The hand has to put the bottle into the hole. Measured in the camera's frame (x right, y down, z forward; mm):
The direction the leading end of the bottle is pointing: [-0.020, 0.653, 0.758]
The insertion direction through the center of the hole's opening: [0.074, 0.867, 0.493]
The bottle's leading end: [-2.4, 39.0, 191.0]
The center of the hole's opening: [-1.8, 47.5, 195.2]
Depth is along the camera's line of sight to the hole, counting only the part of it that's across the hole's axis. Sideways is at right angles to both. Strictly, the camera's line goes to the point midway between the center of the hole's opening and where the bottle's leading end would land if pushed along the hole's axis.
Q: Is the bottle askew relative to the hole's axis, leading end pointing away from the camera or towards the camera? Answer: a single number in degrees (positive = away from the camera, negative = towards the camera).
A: 20

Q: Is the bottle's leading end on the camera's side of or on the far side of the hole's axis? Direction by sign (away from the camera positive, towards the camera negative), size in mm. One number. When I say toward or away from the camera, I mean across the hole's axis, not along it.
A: 0.6

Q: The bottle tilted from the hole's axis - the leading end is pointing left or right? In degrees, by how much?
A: 4° left
